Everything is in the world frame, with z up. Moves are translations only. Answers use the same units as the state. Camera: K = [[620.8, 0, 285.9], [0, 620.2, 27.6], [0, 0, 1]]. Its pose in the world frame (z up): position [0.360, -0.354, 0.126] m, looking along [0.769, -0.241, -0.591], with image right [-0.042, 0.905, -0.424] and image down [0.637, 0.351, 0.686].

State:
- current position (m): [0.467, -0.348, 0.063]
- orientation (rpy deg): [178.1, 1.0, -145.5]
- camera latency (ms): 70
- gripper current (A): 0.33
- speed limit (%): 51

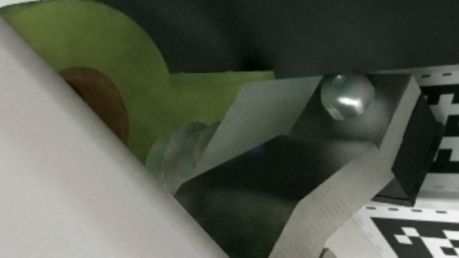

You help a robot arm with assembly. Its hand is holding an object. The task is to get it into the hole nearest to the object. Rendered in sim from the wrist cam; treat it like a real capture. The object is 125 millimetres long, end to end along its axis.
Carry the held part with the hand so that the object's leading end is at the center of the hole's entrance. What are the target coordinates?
[0.470, -0.378, 0.063]
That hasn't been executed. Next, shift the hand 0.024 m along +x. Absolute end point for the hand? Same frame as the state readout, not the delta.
[0.491, -0.348, 0.063]
